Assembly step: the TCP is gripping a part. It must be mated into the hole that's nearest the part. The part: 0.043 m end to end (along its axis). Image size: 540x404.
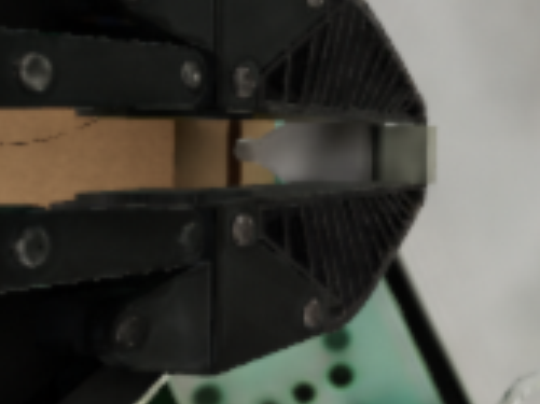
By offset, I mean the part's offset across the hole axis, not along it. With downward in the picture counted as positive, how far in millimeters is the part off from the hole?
-2 mm
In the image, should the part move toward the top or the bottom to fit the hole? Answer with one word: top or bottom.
bottom
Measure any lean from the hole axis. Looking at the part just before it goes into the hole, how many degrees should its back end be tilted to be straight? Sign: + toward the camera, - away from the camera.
-22°
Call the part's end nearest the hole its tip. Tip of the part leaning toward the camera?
No
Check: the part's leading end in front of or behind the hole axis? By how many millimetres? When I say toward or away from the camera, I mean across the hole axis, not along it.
Unclear from this view: somewhere between 14 mm in front and 2 mm in front. A closer look or another angle would help.
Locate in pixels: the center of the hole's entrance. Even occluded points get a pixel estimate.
(234, 157)
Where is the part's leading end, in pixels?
(241, 150)
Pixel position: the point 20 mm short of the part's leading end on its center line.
(328, 152)
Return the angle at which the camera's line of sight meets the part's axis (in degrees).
55°
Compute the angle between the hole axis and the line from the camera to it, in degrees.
77°
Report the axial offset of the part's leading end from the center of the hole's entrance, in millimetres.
4 mm
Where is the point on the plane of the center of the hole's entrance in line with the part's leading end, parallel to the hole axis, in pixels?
(223, 149)
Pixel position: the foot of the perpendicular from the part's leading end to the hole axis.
(252, 158)
